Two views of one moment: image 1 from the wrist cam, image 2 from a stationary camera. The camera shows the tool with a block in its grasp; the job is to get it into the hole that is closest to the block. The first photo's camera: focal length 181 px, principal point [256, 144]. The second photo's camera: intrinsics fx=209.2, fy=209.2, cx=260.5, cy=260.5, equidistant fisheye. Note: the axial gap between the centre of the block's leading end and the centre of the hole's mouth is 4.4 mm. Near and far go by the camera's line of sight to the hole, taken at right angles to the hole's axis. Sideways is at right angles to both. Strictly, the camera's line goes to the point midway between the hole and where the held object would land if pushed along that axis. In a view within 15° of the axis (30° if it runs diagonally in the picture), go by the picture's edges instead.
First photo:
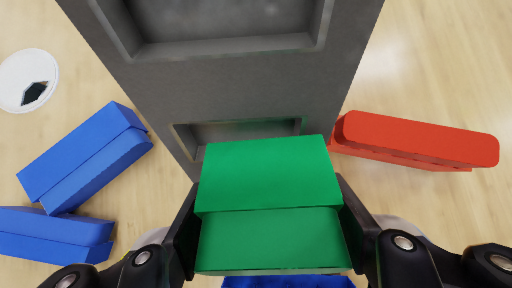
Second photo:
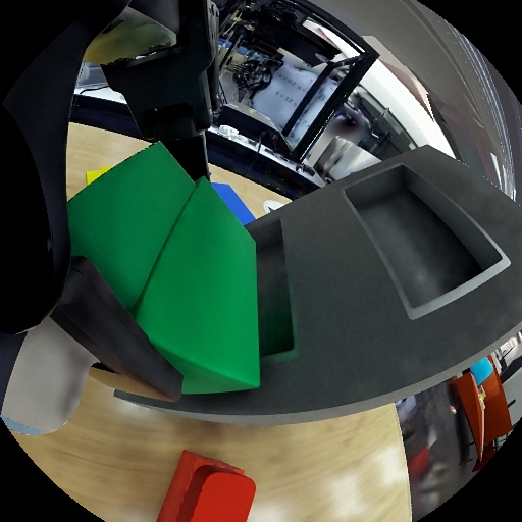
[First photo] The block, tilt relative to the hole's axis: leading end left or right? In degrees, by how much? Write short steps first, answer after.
Leading end at [265, 155]
50 mm back along its center line: [270, 249]
If it were straight, that would be at [269, 249]
The difference has a component of 0.2 px right
At about 2.3 px/mm, that's 0.2 / 2.3 = 0.1 mm
Its back end leans asin(0.1 / 50) = 0° that way
So: 0°

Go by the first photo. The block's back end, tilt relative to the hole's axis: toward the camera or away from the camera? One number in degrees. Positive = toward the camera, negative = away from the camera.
+1

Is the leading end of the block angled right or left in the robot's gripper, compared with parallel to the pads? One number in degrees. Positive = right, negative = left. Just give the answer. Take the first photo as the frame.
+1

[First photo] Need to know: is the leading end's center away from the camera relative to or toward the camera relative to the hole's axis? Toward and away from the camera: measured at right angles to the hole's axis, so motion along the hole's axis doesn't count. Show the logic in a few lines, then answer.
The first photo: leading end at [265, 155], hole at [240, 142]
The second photo: leading end at [222, 309], hole at [247, 281]
Let g be the gap along the axis, d the offset away from the first photo's camera, and s the offset to the right in the first photo
s ≈ 14.6 mm
In the first photo it looks 6.8 mm out along the axis: 0.78 g + 0.62 d - 0.05 s = 6.8
In the second photo it looks -14.5 mm across the axis (right is positive): -0.78 d - 0.63 s = -14.5
Solving: g = 4.3 mm, d = 6.8 mm
So: away

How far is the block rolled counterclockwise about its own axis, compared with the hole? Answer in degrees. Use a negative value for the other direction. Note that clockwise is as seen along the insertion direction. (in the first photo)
+3

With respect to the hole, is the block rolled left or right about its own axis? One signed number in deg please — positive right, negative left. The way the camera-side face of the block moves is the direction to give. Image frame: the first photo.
-3
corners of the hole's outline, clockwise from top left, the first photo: [171, 124], [302, 117], [294, 157], [194, 161]
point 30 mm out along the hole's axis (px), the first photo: [238, 190]
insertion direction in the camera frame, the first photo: [-0.01, -0.79, 0.62]
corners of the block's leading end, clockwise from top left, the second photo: [204, 267], [255, 241], [260, 387], [182, 394]
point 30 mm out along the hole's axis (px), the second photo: [198, 231]
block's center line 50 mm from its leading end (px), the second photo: [115, 214]
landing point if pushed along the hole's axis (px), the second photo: [229, 315]
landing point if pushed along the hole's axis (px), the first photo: [264, 149]
